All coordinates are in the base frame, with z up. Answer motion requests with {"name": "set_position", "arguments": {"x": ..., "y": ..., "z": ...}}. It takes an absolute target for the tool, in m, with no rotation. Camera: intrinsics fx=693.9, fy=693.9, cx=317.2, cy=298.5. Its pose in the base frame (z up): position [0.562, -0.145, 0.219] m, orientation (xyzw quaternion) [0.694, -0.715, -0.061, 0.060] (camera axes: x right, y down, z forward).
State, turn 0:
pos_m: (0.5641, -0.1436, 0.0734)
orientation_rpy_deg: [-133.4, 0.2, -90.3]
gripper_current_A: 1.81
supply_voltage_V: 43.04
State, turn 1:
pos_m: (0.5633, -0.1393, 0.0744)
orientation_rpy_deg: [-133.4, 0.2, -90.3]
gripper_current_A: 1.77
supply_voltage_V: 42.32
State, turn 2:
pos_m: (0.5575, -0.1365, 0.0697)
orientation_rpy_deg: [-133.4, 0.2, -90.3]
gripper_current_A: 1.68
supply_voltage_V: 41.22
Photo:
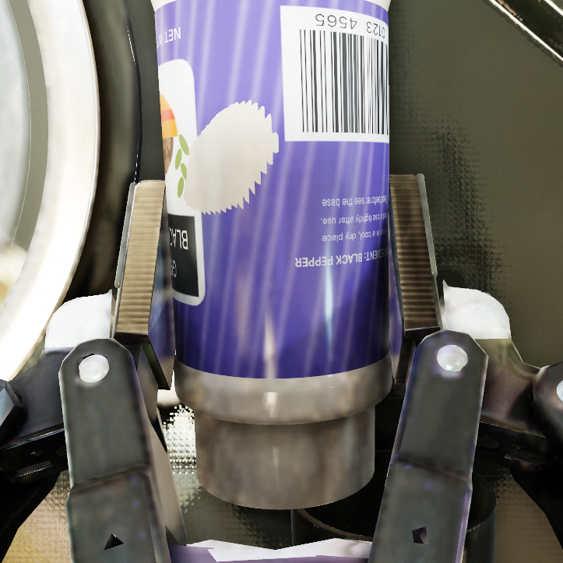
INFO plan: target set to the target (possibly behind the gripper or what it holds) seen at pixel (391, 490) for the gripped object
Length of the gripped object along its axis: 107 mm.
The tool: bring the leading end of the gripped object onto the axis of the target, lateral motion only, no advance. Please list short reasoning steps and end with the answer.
Now at (0.5575, -0.1365, 0.0697)
Move by (0.0000, -0.0227, 0.0005)
x: 0.5575 + 0.0000 = 0.5575
y: -0.1365 - 0.0227 = -0.1592
z: 0.0697 + 0.0005 = 0.0702
=> {"name": "set_position", "arguments": {"x": 0.5575, "y": -0.1592, "z": 0.0702}}
